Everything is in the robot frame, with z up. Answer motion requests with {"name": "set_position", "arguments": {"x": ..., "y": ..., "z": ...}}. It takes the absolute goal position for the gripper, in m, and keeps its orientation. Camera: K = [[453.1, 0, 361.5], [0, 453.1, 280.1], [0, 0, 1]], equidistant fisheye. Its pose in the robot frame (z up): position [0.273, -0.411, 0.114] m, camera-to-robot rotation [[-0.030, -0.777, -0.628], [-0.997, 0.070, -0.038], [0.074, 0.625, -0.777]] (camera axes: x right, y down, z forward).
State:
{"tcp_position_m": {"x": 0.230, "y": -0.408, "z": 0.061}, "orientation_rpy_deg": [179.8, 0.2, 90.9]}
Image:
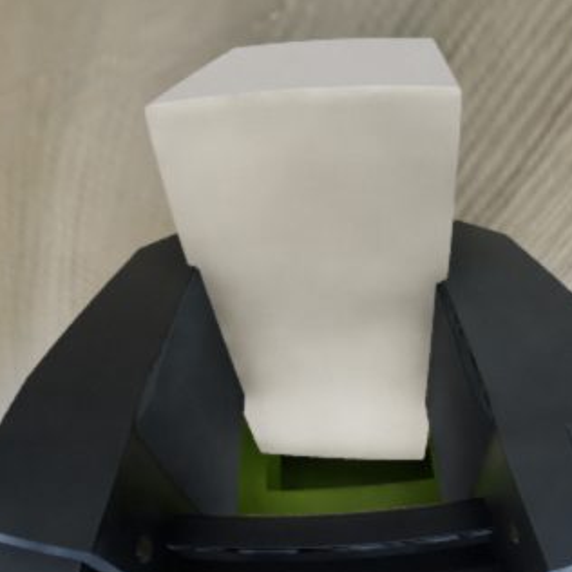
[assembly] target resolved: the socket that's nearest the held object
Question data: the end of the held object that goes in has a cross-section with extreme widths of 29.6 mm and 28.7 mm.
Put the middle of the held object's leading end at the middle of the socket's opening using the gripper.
{"name": "set_position", "arguments": {"x": 0.229, "y": -0.409, "z": 0.064}}
